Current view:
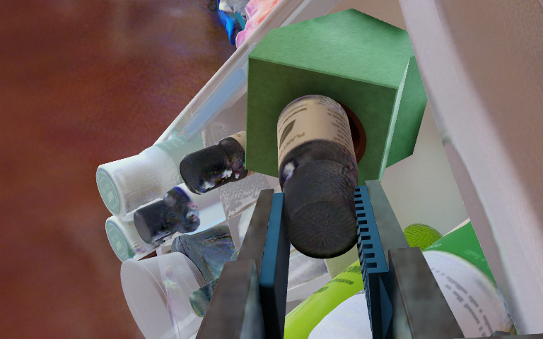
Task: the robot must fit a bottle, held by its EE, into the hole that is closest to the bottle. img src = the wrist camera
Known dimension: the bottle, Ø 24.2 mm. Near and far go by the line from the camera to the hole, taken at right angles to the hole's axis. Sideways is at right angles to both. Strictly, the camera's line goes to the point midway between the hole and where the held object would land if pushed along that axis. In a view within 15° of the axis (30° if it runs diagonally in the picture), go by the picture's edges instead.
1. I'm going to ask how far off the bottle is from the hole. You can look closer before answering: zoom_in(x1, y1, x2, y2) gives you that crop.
zoom_in(130, 0, 460, 330)
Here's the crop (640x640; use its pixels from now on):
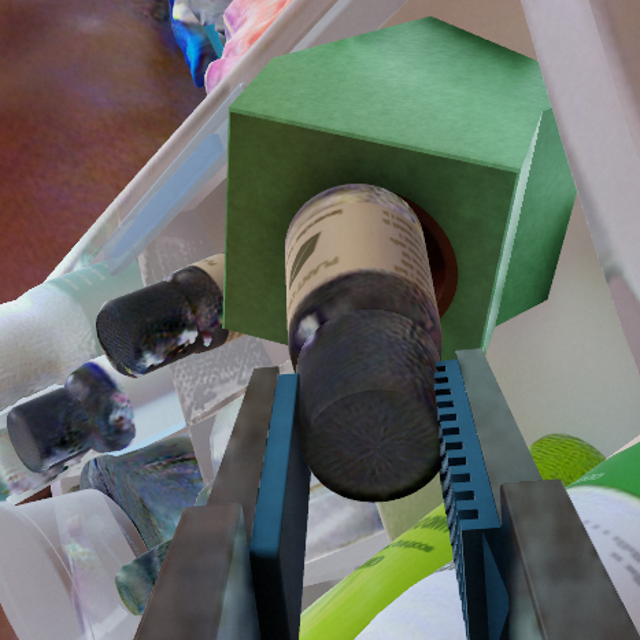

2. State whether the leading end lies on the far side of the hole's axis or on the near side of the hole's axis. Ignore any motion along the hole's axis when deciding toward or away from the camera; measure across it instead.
near side

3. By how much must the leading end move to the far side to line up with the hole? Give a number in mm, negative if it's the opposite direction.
7.3

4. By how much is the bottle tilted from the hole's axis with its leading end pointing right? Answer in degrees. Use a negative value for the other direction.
-16

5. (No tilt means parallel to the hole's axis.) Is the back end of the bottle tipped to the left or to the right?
right

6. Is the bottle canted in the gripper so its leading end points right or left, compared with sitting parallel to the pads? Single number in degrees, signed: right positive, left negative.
-2

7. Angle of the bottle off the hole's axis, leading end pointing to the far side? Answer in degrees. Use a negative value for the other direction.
12

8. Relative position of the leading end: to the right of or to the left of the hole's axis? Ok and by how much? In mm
left, 4.3 mm

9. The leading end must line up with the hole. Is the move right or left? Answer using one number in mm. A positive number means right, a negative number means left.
4.3
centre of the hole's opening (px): (369, 265)
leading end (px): (354, 243)
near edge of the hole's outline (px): (401, 207)
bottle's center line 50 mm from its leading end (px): (372, 412)
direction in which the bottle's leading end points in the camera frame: [0.01, -0.53, 0.85]
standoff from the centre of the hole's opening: 6.4 mm
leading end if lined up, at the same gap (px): (359, 283)
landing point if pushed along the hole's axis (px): (364, 225)
